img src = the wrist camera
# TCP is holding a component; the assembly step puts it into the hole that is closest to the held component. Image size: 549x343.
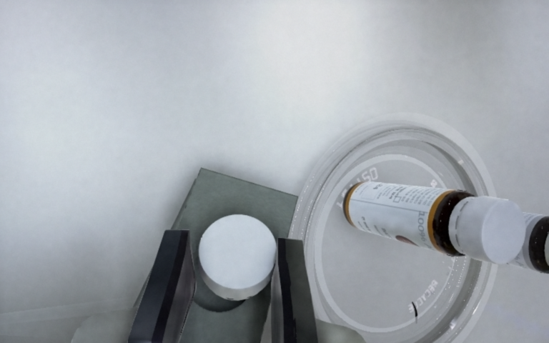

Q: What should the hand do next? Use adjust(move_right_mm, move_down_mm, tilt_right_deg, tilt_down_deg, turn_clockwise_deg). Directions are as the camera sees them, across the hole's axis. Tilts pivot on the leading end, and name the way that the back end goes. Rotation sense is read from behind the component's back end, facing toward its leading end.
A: adjust(-4.8, 0.1, 1, 6, 0)
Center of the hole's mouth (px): x=220, y=275
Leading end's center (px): x=236, y=265
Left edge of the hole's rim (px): x=184, y=274
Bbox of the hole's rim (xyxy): [184, 240, 255, 312]
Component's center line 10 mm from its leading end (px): x=237, y=253
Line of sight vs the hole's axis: 10 degrees
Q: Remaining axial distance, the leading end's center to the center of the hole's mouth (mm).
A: Hard to tell when looking along the axis: probably 10 to 25 mm. A look from the side would settle it.
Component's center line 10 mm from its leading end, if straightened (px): x=238, y=257
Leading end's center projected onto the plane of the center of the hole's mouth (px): x=235, y=275
